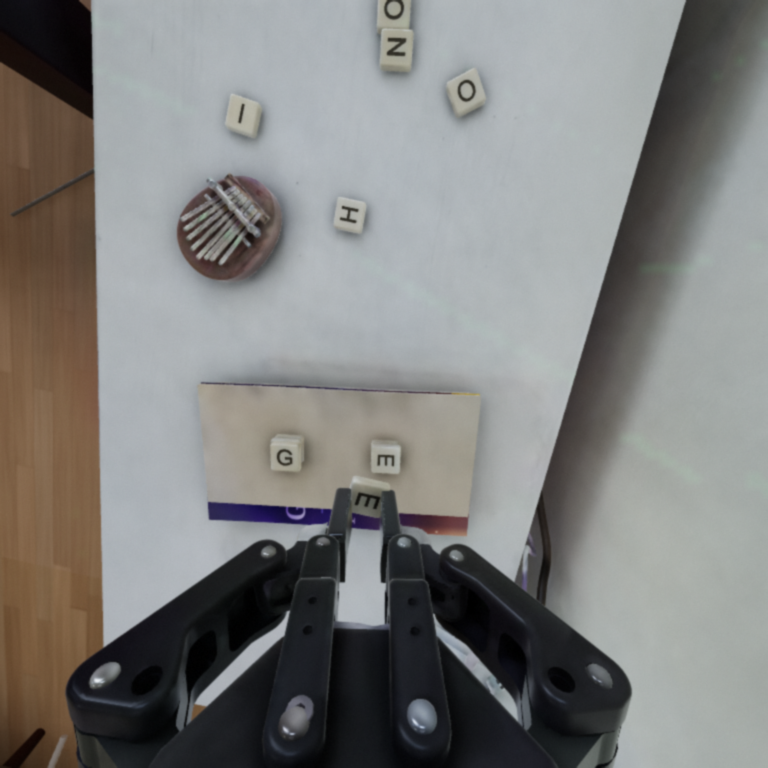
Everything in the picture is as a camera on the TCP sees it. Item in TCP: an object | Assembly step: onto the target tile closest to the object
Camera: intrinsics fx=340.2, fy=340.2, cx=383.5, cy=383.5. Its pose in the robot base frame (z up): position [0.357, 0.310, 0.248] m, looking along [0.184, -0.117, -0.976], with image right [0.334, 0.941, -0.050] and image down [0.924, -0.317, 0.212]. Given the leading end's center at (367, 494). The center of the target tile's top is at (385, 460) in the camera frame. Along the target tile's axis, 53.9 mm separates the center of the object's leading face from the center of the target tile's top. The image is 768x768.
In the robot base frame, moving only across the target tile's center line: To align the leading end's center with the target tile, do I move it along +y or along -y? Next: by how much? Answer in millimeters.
4.5 mm +y

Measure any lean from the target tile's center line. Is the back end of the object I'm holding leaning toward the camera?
No.

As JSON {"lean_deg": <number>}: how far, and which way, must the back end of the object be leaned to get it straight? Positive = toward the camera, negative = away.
{"lean_deg": 9}

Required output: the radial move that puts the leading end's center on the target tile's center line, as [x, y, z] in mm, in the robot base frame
[8.6, 4.5, 0.0]

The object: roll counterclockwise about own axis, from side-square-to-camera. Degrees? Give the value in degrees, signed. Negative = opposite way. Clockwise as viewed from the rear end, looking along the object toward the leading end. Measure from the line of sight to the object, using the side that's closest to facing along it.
-14

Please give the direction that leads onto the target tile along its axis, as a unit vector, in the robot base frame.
[0.00, 0.00, -1.00]

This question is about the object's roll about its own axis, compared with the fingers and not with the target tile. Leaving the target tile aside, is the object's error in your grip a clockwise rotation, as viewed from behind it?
Yes

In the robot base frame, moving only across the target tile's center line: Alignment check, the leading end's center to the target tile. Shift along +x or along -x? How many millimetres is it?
8.6 mm +x

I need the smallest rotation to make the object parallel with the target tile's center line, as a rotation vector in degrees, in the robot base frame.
[1, -11, 0]

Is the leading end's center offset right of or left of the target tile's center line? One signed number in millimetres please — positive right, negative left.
-7.9

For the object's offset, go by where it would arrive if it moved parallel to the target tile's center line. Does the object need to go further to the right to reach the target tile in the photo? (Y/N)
Y

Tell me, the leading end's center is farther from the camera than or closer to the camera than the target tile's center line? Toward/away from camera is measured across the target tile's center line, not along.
Closer

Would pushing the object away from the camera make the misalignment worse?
No

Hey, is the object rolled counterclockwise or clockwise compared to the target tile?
Clockwise

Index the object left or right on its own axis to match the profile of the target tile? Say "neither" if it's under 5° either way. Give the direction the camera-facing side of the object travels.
Left

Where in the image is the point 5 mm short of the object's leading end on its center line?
(366, 500)

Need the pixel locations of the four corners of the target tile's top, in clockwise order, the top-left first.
(371, 446), (400, 447), (399, 474), (370, 473)

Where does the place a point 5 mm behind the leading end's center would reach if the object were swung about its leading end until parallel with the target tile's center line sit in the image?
(365, 499)

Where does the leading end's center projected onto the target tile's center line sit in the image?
(380, 506)

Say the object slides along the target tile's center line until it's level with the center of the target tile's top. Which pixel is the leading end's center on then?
(375, 451)

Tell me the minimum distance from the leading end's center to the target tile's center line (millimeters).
9.7

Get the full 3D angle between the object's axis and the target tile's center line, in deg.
11
